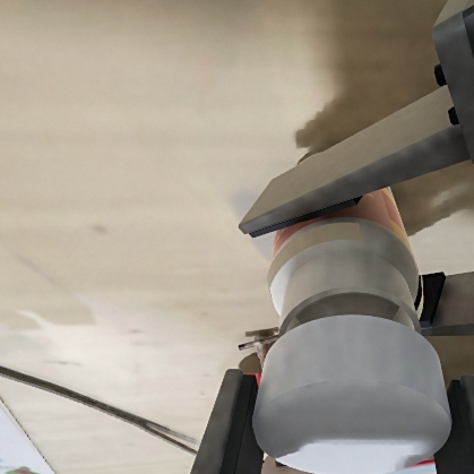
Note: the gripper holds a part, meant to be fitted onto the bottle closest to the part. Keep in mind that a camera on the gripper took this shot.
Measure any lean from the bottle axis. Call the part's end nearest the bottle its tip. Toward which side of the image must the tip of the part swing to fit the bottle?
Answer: Left
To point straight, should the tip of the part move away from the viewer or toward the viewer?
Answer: away
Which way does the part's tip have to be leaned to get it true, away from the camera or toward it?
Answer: Away
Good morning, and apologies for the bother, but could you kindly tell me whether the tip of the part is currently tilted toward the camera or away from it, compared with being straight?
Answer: Toward
